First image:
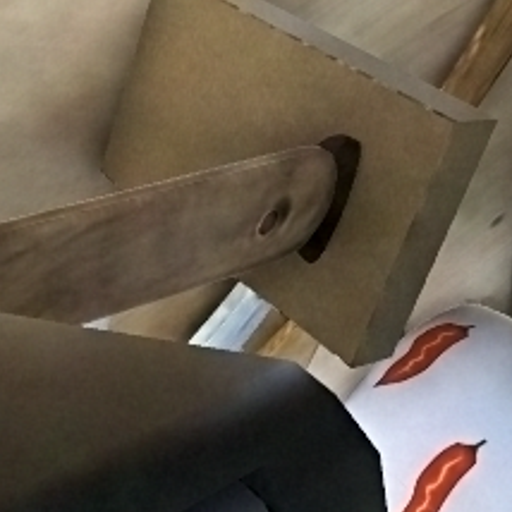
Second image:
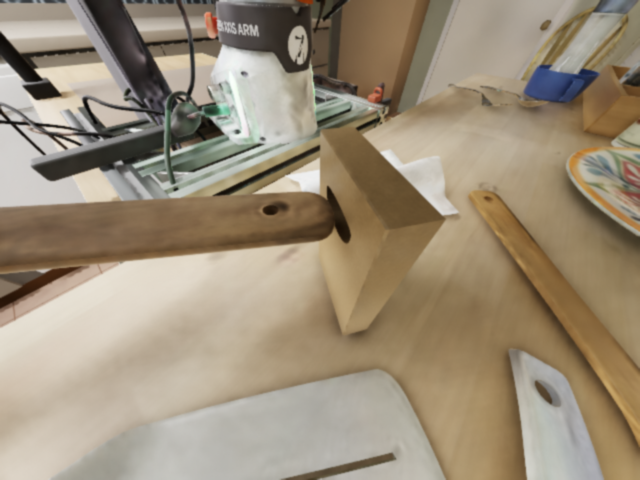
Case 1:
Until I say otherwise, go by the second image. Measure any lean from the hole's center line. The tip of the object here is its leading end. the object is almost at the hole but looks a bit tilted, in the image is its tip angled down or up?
its tip is angled down.
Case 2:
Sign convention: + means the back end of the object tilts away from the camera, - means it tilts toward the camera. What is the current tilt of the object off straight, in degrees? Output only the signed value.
-5
